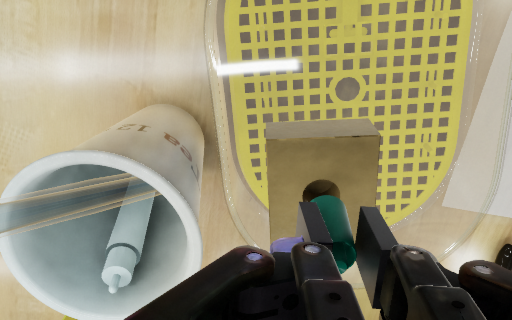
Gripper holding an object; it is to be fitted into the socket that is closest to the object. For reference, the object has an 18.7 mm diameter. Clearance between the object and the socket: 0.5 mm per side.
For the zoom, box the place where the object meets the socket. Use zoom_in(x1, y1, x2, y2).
zoom_in(230, 90, 420, 280)
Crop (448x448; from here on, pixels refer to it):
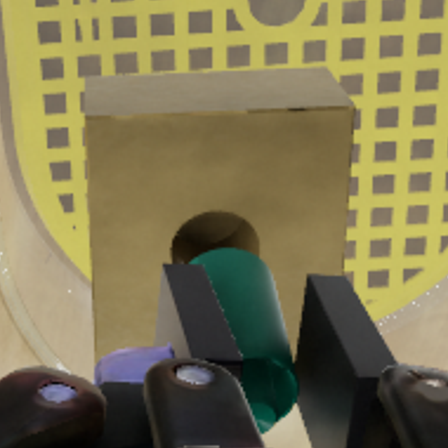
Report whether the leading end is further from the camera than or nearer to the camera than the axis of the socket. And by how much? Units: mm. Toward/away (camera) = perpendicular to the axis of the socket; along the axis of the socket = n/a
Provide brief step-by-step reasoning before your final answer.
Leading end at (224, 289), socket at (215, 251)
Gap along the axis ≈ 28.4 mm
Pushed straight in, it lands at (207, 222)
Its miss has a component of 29.4 px nearer to the camera
Scale that way ≈ 4.04 px/mm
Offset = 29.4 / 4.04 = 7.3 mm
Answer: nearer, 7.3 mm
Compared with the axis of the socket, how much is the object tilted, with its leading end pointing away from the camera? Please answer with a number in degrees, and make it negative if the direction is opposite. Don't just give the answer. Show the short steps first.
If it were straight, the object would be seen about 31° from end-on
It's seen about 35° from end-on
Its back end leans 35 - 31 = 4° further from the camera, so its leading end points nearer to the camera
Answer: -4
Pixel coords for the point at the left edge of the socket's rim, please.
(171, 261)
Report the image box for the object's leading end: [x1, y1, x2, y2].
[175, 247, 273, 329]
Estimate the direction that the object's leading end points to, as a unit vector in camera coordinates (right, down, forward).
[0.02, -0.46, 0.89]
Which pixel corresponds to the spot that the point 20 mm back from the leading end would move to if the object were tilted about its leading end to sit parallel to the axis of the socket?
(239, 348)
